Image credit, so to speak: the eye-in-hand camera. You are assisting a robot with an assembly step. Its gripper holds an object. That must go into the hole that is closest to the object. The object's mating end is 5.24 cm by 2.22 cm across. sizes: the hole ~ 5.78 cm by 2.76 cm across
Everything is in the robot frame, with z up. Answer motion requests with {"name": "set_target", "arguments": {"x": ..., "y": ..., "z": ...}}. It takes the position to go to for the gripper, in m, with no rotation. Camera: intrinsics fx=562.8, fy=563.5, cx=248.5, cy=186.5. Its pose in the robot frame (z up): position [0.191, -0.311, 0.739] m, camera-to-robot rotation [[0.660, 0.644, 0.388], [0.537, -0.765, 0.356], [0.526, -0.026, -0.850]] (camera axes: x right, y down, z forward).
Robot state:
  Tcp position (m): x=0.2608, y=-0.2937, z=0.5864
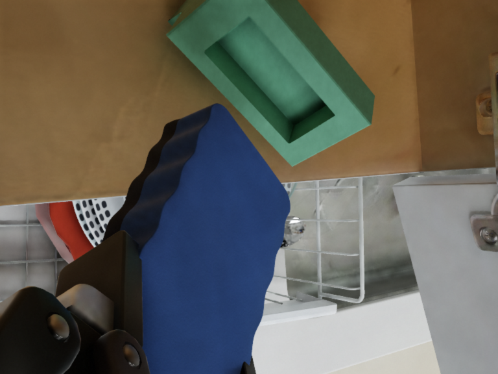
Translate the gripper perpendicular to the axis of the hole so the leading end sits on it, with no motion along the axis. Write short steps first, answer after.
Now at x=0.2608, y=-0.2937, z=0.5864
Move by x=0.0013, y=0.0016, z=0.0029
x: 0.2608 + 0.0013 = 0.2621
y: -0.2937 + 0.0016 = -0.2921
z: 0.5864 + 0.0029 = 0.5893
Answer: {"name": "set_target", "arguments": {"x": 0.2621, "y": -0.2921, "z": 0.5893}}
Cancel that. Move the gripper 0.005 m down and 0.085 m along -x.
{"name": "set_target", "arguments": {"x": 0.1758, "y": -0.2937, "z": 0.5814}}
